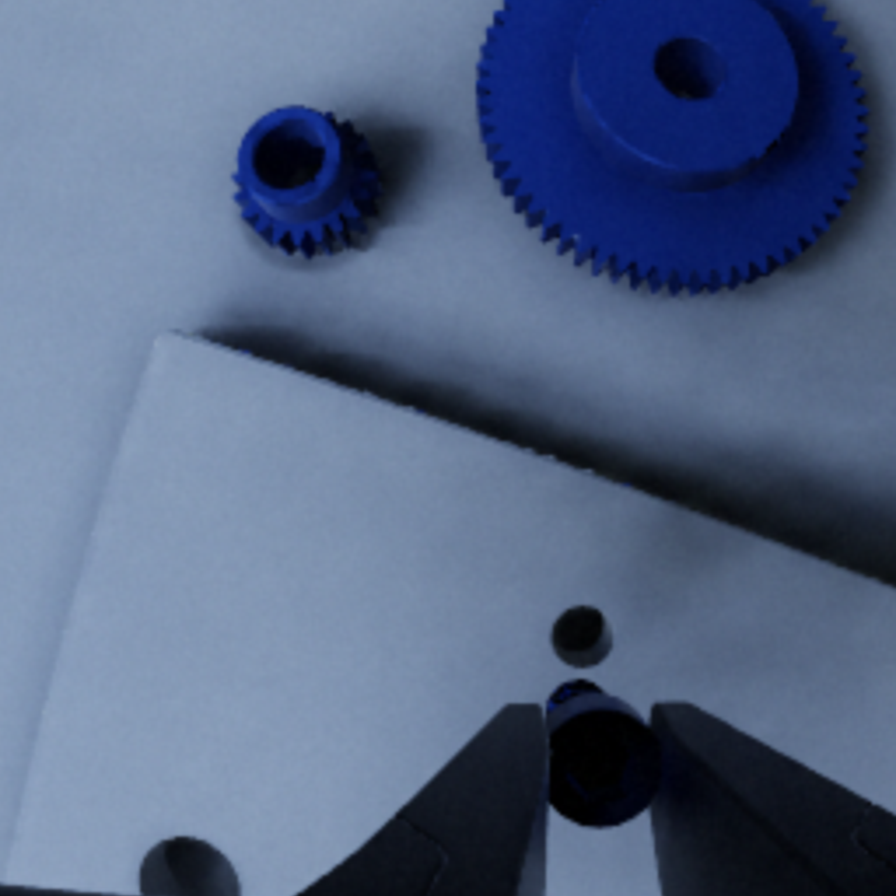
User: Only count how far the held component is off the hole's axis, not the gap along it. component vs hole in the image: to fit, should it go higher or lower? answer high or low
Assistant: high
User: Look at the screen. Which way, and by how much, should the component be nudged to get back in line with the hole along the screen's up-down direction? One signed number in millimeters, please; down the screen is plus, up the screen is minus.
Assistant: -6.9 mm
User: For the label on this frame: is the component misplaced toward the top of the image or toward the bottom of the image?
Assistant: Bottom
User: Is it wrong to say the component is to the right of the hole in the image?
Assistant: Yes
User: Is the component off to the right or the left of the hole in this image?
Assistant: The left
